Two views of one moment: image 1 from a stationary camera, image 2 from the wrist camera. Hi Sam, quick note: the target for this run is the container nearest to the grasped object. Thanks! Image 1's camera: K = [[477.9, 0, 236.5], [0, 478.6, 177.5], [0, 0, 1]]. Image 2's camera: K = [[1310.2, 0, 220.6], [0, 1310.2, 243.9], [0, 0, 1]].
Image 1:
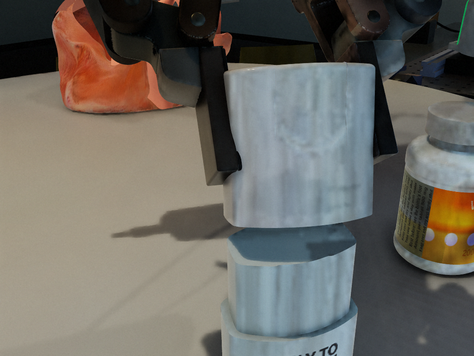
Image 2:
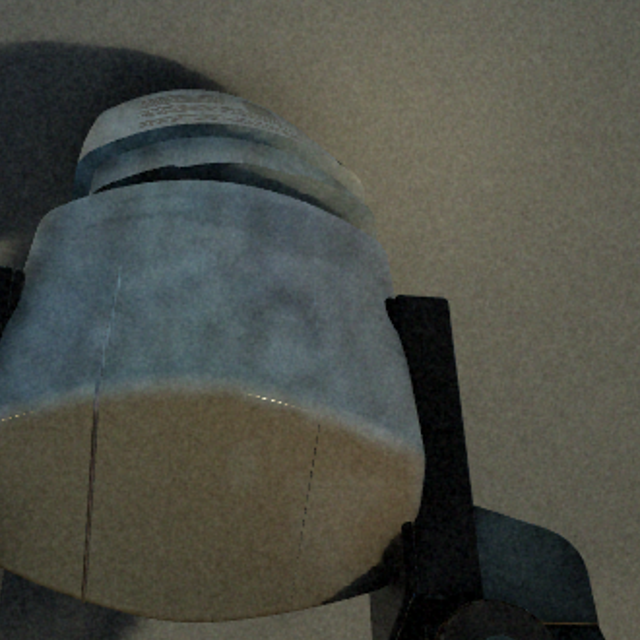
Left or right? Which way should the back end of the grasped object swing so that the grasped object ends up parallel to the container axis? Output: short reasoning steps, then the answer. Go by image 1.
Leading end at [297, 214]
30 mm back along its center line: [295, 118]
If it were straight, that would be at [300, 124]
The difference has a component of 5.8 px left
At about 3.43 px/mm, that's 5.8 / 3.43 = 1.7 mm
Its back end leans asin(1.7 / 30) = 3° that way, so its leading end points right
Answer: right
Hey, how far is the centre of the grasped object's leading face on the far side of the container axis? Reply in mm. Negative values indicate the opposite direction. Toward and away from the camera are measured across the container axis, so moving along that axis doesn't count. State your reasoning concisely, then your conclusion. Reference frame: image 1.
Image 1: leading end at [297, 214], container at [290, 239]
Image 2: leading end at [209, 287], container at [229, 257]
Let g be the gap along the axis, d the offset away from image 1's camera, and s the offset to the right in image 1
s ≈ 1.7 mm
In image 1 it looks 7.6 mm out along the axis: 0.83 g + 0.55 d = 7.6
In image 2 it looks -3.8 mm across the axis (right is positive): -0.71 d - 0.71 s = -3.8
Solving: g = 6.7 mm, d = 3.7 mm
Answer: +3.7
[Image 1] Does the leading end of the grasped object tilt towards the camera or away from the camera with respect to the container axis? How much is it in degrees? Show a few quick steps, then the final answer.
If it were straight, the grasped object would be seen about 59° from end-on
It's seen about 76° from end-on
Its back end leans 76 - 59 = 17° away from the camera, so its leading end points towards the camera
Answer: towards, 17°
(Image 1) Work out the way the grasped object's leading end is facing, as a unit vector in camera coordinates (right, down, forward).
[0.04, 0.98, 0.17]
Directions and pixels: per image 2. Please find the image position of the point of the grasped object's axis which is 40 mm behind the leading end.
[201, 478]
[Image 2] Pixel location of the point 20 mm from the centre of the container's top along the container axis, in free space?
[241, 290]
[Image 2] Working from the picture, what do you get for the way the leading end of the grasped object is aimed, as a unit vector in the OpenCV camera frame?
[0.01, -0.45, 0.89]
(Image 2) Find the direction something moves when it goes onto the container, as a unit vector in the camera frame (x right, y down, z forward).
[-0.06, -0.19, 0.98]
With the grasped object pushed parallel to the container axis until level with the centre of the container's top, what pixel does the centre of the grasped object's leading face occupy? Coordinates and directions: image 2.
[206, 276]
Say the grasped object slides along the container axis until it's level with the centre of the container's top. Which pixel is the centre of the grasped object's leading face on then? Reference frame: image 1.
[296, 232]
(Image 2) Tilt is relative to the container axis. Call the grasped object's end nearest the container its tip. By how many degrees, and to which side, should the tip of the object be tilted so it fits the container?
4° to the left
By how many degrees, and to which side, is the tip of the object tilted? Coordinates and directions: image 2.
4° to the right
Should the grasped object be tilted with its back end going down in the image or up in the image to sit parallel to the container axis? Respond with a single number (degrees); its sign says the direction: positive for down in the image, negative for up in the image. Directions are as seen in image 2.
-16
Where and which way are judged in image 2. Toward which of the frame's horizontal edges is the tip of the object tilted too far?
Toward the top edge
